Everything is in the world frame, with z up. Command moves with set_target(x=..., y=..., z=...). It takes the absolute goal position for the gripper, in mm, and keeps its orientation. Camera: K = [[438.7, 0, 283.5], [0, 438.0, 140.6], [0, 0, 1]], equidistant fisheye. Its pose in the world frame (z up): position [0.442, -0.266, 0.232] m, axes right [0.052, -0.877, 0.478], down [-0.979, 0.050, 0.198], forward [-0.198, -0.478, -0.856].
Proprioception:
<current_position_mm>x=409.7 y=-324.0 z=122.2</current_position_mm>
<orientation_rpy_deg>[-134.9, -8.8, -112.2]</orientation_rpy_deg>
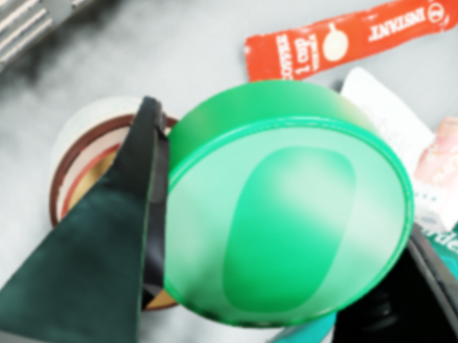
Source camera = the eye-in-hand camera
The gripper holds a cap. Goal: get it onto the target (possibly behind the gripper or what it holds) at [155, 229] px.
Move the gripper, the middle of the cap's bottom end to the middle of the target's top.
set_target(x=394.2, y=-295.9, z=100.3)
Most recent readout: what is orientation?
[-134.9, -8.8, -112.2]
